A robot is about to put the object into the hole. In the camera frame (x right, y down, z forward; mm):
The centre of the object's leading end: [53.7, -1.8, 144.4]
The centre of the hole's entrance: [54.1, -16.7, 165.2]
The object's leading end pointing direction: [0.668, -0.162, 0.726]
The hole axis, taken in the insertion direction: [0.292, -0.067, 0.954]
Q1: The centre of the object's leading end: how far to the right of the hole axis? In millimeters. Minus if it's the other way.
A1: 6.0
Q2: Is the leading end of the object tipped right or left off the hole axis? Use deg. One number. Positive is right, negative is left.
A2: 25
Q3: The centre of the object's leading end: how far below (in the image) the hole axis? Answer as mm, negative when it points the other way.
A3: 13.4
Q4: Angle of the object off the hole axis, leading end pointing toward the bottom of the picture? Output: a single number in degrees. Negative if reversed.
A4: -6
